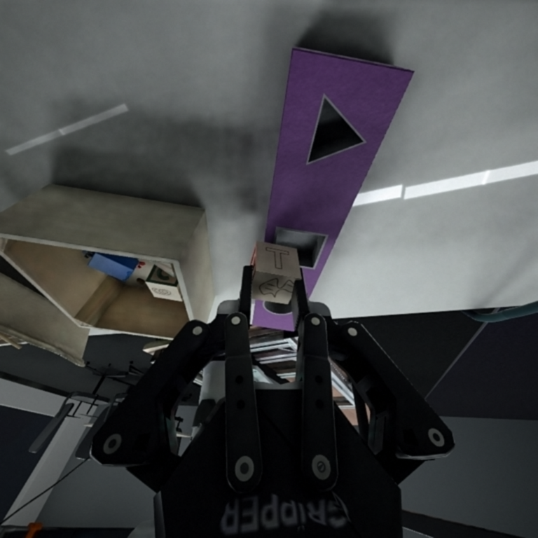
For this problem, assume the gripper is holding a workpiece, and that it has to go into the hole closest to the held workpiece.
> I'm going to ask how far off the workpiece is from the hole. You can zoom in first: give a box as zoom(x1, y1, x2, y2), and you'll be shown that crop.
zoom(190, 180, 360, 350)
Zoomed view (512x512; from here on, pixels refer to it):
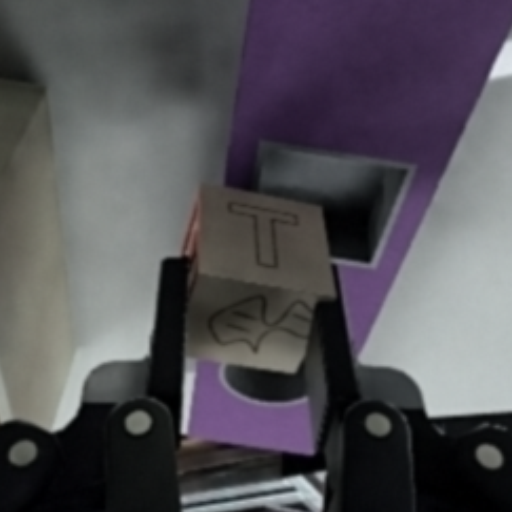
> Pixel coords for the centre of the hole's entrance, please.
[322, 209]
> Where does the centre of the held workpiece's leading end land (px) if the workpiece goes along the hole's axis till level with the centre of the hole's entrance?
[249, 208]
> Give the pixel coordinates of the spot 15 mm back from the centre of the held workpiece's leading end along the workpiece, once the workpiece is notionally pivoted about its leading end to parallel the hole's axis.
[241, 280]
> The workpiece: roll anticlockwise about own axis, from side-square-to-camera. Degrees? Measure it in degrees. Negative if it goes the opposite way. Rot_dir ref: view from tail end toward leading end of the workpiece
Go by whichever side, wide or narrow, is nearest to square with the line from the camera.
-17
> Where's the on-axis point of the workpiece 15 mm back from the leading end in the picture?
[247, 280]
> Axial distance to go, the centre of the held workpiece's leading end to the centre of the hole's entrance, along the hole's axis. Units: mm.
11 mm
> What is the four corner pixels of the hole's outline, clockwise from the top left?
[266, 146], [409, 169], [370, 264], [246, 244]
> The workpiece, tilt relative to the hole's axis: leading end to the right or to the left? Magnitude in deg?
6 degrees left
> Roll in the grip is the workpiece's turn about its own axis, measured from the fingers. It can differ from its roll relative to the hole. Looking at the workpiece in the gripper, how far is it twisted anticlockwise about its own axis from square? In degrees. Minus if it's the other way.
-12
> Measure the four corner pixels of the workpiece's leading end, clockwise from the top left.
[200, 181], [322, 205], [285, 284], [176, 264]
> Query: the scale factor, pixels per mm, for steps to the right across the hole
3.8
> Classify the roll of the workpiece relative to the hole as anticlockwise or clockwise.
Clockwise
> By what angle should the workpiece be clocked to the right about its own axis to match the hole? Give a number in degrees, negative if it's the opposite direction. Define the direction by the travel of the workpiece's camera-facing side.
-8
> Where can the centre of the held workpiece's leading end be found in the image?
[246, 236]
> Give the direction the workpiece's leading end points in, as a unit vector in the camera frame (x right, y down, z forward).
[-0.01, -0.72, 0.69]
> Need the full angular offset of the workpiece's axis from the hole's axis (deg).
6
